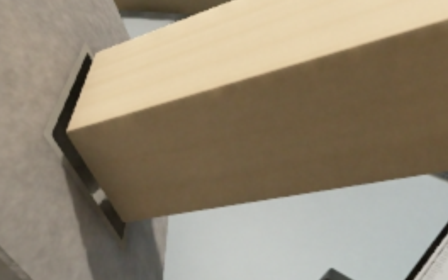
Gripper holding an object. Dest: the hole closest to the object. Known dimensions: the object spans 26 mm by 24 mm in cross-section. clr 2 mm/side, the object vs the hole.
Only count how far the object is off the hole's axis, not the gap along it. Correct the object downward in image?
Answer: Yes

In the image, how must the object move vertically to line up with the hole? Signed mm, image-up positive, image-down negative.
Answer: -1.0 mm

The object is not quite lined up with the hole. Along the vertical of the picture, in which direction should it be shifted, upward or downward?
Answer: Downward

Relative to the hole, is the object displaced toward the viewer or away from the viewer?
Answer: Toward the viewer

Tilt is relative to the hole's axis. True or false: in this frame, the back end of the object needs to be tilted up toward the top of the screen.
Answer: True

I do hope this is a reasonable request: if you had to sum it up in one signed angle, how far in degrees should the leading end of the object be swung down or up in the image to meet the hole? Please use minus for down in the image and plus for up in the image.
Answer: -2°

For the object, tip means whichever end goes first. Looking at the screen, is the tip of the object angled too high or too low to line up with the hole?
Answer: Too high

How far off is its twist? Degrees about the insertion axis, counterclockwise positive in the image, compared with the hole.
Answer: +2

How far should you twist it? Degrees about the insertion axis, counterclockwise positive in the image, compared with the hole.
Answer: -2
